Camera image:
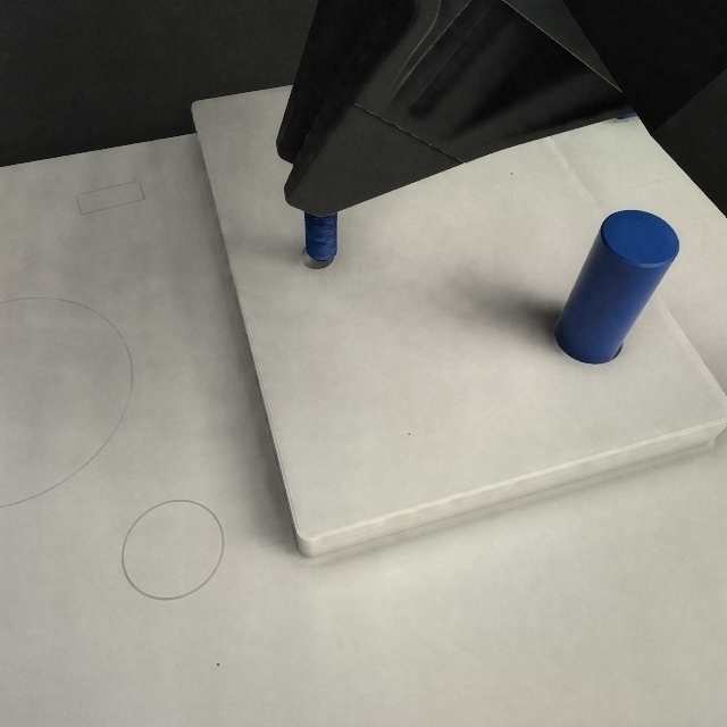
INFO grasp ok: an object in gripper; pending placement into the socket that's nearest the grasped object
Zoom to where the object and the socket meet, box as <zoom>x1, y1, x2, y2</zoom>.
<zoom>260, 200, 380, 320</zoom>
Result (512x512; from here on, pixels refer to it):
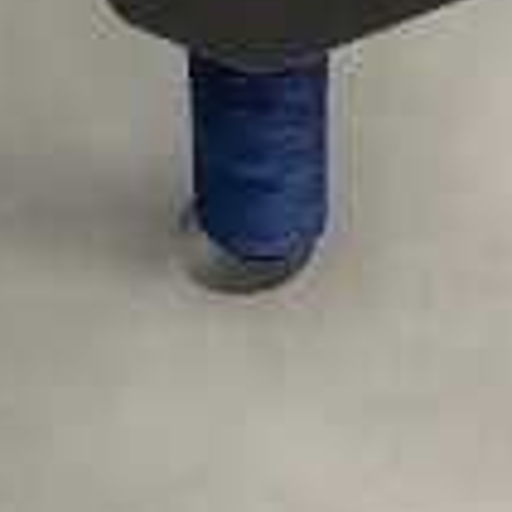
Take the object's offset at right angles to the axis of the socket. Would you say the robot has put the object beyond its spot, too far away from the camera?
No
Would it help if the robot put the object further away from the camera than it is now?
Yes
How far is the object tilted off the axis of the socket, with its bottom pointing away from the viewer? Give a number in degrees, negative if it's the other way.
-1.0
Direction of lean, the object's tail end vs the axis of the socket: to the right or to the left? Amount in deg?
right, 1.3°
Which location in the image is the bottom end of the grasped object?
(261, 216)
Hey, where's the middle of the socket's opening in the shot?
(241, 237)
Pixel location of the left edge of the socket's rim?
(169, 241)
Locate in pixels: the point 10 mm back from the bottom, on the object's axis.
(258, 98)
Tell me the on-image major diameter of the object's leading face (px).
133 px
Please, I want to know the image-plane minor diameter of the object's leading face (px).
97 px
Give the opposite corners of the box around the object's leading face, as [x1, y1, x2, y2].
[195, 168, 327, 266]
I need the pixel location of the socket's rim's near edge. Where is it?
(244, 292)
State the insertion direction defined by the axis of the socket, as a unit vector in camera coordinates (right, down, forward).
[-0.01, 0.54, 0.84]
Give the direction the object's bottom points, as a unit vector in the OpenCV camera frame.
[-0.04, 0.56, 0.83]
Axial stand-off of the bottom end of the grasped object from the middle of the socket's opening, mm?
3.1 mm
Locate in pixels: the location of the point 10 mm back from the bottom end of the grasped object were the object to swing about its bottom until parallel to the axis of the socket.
(254, 100)
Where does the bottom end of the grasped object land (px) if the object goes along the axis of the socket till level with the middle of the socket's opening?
(263, 250)
